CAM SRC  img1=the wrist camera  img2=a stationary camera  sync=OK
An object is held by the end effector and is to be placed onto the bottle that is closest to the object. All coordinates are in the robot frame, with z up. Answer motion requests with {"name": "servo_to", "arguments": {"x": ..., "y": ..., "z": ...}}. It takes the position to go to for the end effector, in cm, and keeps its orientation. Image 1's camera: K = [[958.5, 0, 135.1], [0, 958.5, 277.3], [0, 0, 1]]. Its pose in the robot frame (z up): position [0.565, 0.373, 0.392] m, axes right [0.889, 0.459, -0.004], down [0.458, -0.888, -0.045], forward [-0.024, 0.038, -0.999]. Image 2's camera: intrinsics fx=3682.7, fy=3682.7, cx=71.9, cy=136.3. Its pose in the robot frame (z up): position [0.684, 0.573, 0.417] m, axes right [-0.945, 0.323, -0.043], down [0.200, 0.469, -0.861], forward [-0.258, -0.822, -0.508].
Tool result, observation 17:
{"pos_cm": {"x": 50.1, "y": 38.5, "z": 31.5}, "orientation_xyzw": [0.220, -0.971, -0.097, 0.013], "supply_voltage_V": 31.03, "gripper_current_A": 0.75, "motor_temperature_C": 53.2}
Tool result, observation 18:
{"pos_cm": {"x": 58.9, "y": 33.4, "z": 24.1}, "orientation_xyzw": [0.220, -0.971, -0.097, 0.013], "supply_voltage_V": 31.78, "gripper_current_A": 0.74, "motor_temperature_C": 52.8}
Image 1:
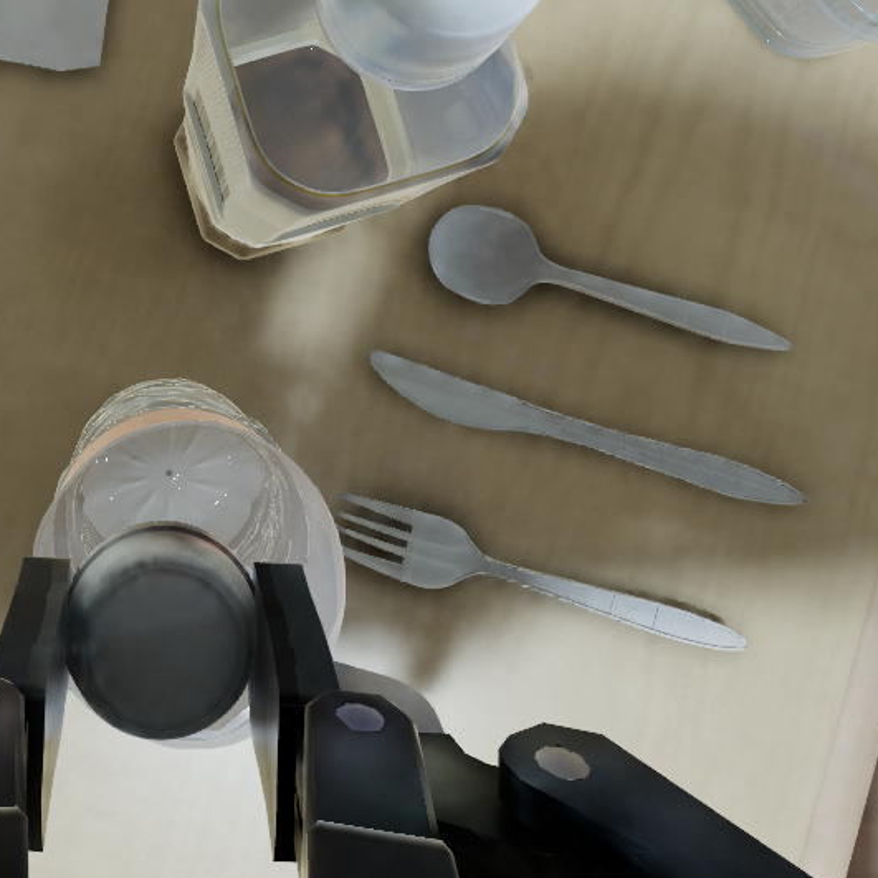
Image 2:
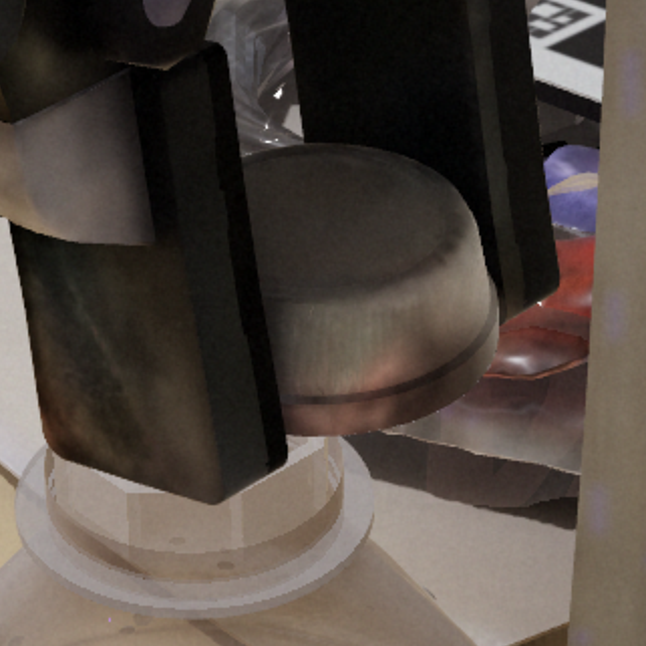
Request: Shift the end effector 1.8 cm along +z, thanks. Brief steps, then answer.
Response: Now at {"x": 58.9, "y": 33.4, "z": 24.1}
Move by {"x": 0.0, "y": 0.0, "z": 1.8}
x: 58.9 + 0.0 = 58.9
y: 33.4 + 0.0 = 33.4
z: 24.1 + 1.8 = 25.9
Answer: {"name": "servo_to", "arguments": {"x": 58.9, "y": 33.4, "z": 25.9}}

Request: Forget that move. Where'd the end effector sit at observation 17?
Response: {"x": 50.1, "y": 38.5, "z": 31.5}

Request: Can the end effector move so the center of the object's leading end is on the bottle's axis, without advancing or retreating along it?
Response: {"name": "servo_to", "arguments": {"x": 59.9, "y": 32.9, "z": 24.1}}
